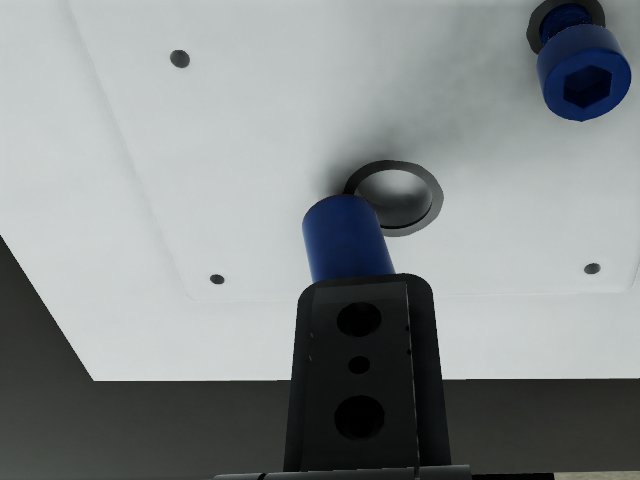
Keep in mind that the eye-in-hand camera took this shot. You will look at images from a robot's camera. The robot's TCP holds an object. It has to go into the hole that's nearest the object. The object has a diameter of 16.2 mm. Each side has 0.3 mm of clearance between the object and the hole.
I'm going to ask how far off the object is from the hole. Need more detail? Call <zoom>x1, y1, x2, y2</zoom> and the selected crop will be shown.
<zoom>200, 80, 510, 390</zoom>
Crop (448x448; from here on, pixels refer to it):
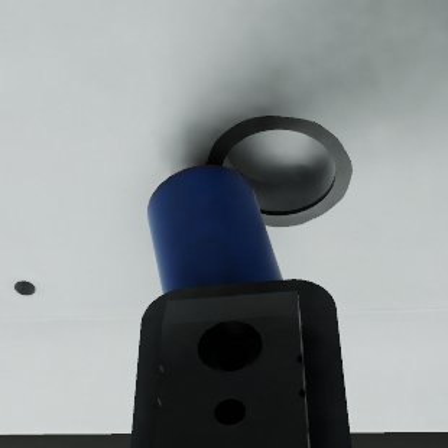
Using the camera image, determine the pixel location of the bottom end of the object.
(200, 206)
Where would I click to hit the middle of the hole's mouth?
(278, 174)
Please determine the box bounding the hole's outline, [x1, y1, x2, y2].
[221, 129, 335, 216]
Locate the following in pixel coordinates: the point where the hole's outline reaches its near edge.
(282, 129)
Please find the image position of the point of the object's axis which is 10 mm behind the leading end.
(212, 251)
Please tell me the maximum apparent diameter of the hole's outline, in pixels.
114
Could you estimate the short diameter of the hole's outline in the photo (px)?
86
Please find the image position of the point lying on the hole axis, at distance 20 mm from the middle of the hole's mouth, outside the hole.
(277, 271)
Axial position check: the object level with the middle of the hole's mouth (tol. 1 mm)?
no
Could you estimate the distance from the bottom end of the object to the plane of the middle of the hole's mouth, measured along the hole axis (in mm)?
5.7
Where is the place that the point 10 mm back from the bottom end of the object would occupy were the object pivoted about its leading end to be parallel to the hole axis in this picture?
(196, 254)
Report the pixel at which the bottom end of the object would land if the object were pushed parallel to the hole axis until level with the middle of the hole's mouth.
(203, 180)
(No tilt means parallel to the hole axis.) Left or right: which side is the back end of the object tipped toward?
Right
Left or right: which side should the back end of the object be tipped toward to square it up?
Left
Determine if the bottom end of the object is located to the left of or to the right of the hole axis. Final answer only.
left
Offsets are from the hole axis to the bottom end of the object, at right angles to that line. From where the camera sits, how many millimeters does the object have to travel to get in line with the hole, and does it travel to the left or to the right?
11.4 mm, to the right
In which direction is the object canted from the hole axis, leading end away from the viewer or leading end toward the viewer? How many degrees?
2° away
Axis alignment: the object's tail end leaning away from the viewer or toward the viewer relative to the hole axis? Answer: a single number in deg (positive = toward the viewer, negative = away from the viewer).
2
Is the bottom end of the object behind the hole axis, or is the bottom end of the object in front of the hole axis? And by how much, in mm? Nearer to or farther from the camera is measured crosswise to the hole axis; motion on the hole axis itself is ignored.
1.9 mm behind
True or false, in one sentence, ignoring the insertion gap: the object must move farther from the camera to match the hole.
False, it must not move farther from the camera.
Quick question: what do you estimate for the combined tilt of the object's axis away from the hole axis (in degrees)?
13
